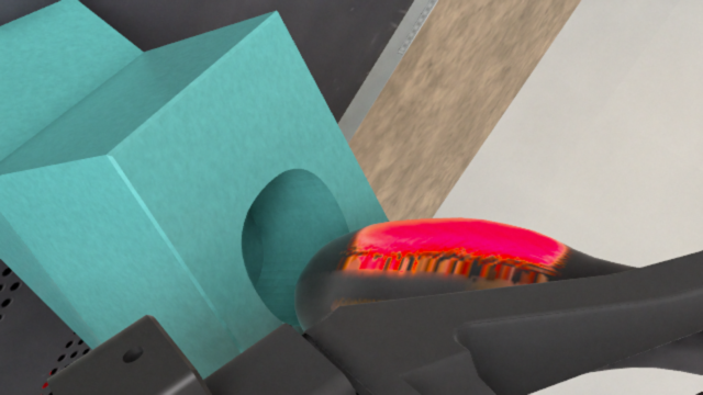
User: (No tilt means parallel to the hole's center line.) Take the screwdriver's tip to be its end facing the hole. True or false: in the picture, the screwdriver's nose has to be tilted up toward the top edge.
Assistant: False
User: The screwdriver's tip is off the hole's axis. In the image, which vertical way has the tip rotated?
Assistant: Up
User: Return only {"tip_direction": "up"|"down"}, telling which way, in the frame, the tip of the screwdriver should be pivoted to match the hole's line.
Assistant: {"tip_direction": "down"}
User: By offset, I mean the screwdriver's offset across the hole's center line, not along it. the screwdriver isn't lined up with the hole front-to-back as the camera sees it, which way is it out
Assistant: forward, toward the camera
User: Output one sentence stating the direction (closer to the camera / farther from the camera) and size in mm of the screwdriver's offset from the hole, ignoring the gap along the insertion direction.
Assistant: The screwdriver is 1 mm closer to the camera.
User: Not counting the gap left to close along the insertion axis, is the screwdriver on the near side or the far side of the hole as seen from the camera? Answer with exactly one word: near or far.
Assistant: near
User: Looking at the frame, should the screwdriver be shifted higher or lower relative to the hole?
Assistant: Higher
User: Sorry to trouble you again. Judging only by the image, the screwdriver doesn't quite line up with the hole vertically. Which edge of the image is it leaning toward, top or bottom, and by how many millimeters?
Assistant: Bottom, 11 mm
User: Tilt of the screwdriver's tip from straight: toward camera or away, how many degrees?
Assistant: Toward, 7°
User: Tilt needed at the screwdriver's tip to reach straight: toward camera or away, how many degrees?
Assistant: Away, 7°
